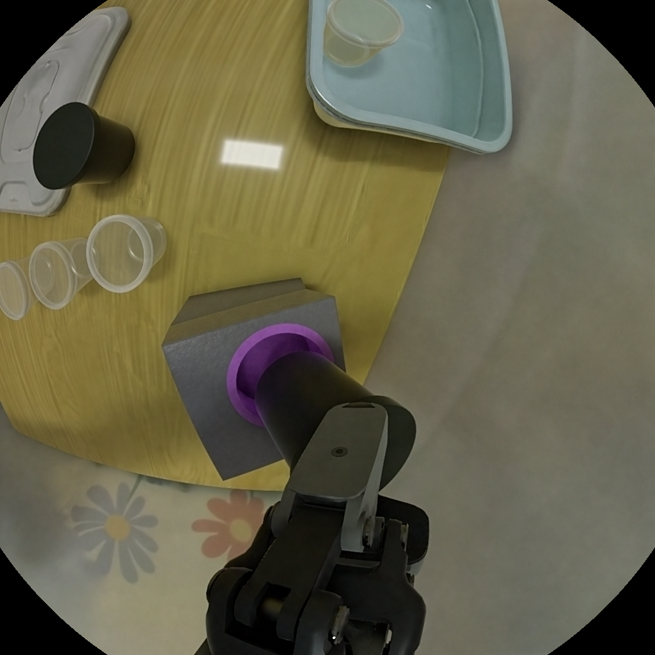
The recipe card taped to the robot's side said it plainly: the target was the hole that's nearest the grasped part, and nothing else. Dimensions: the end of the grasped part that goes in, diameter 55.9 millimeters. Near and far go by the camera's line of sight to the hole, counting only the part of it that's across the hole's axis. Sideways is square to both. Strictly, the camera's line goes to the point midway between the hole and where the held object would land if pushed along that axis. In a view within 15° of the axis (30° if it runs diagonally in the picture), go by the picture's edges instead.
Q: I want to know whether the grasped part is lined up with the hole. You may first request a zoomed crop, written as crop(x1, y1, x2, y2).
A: crop(190, 280, 370, 460)
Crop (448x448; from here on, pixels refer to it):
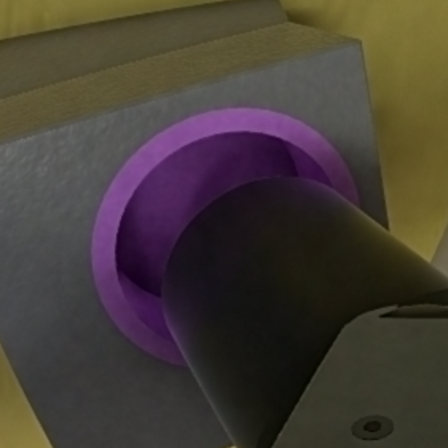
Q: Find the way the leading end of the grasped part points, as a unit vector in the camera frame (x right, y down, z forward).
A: [-0.49, -0.28, 0.83]
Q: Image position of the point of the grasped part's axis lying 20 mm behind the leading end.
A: (299, 315)
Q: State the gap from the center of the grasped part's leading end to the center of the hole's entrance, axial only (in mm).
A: 6.7
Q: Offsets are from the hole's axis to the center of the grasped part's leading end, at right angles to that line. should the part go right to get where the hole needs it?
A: no
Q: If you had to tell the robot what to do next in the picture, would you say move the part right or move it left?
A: I'd say move it left.
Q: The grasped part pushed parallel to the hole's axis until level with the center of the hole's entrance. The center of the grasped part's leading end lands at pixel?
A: (255, 264)
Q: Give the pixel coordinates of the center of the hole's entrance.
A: (234, 248)
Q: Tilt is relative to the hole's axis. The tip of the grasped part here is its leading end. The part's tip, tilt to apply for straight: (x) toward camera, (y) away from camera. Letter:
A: y
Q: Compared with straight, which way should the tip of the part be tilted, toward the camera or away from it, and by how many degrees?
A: Away from the camera, 5°
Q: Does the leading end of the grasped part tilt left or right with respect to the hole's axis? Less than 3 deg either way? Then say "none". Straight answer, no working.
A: none
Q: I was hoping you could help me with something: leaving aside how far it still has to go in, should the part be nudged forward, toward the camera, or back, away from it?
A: forward
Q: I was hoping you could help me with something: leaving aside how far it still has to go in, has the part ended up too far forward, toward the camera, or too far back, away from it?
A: back
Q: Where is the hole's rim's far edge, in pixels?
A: (295, 322)
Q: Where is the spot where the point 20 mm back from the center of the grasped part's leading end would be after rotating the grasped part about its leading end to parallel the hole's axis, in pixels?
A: (295, 311)
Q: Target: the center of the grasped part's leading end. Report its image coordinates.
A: (264, 275)
